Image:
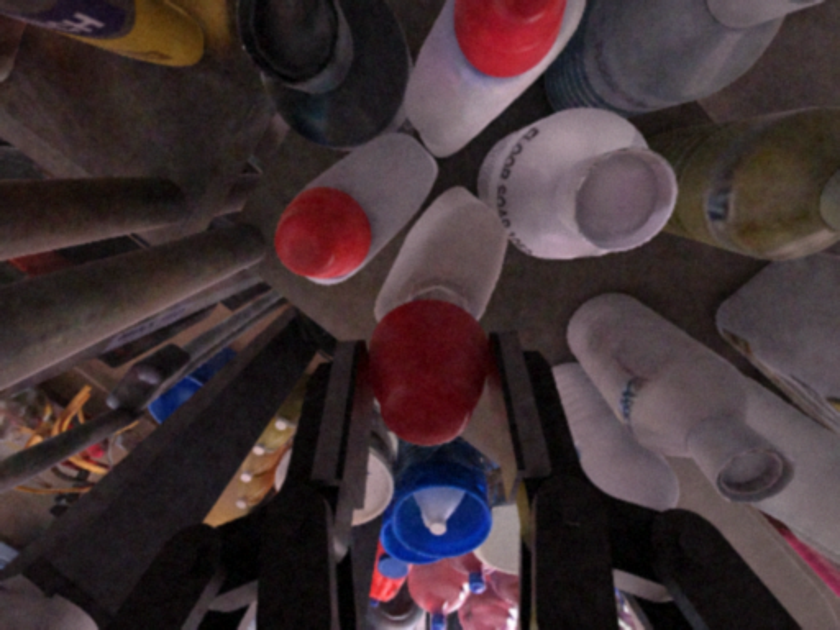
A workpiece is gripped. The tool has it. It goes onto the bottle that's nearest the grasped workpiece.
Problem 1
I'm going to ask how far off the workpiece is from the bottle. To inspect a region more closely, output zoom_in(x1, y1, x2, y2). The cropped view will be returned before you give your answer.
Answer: zoom_in(290, 190, 530, 430)
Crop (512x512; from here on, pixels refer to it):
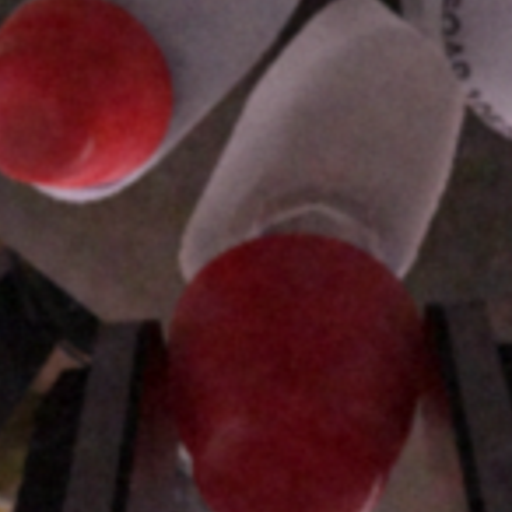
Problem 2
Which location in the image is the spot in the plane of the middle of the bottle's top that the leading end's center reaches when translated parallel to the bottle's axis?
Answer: [303, 249]
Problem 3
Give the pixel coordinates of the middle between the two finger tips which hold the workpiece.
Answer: [295, 389]
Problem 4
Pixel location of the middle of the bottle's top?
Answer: [311, 276]
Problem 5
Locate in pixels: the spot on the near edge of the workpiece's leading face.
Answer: [302, 229]
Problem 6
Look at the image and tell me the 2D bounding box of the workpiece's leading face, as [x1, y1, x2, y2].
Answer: [169, 230, 425, 459]
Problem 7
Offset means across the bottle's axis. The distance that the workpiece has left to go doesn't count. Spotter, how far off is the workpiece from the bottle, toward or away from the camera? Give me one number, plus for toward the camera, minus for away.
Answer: +5.2 mm
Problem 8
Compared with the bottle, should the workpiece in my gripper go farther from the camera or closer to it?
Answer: It should go farther from the camera.
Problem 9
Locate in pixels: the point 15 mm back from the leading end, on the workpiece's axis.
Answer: [292, 410]
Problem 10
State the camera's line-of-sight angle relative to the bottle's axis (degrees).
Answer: 22.4
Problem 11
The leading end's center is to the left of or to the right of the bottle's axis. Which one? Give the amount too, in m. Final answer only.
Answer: 0.0018 m left
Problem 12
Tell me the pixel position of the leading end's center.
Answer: [296, 351]
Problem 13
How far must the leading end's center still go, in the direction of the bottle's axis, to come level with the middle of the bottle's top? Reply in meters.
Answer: 0.0400 m
